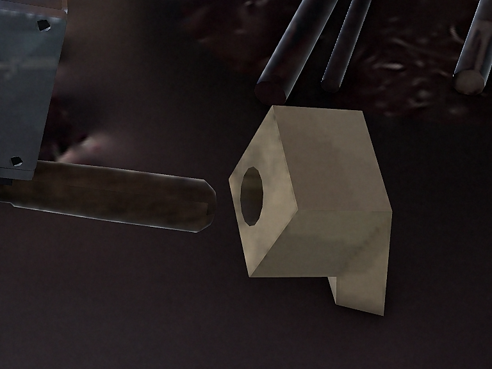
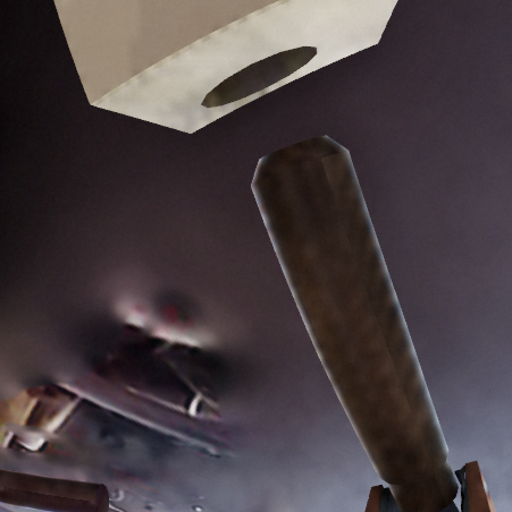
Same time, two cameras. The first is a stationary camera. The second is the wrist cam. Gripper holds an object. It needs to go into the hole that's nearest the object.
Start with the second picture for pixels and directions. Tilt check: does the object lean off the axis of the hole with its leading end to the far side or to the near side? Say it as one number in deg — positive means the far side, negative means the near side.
0

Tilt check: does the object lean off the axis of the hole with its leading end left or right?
Right

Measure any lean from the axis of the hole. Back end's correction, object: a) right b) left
a

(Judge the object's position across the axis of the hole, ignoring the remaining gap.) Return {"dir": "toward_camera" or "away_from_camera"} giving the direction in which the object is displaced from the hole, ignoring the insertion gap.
{"dir": "away_from_camera"}

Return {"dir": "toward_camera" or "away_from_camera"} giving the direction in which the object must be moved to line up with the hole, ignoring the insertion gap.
{"dir": "toward_camera"}
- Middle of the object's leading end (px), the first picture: x=210, y=207
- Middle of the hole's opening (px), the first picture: x=251, y=196
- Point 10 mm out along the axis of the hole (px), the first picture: x=234, y=196
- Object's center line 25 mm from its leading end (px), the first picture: x=166, y=201
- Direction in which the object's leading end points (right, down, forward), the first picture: [0.94, 0.13, 0.32]
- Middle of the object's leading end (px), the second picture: x=293, y=147
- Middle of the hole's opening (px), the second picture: x=259, y=77
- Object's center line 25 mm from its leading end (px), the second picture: x=322, y=231
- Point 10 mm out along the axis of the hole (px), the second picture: x=275, y=111
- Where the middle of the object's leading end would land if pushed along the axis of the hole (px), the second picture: x=264, y=85
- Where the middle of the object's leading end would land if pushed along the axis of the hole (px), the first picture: x=243, y=208

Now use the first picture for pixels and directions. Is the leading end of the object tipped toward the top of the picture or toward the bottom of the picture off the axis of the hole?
Down
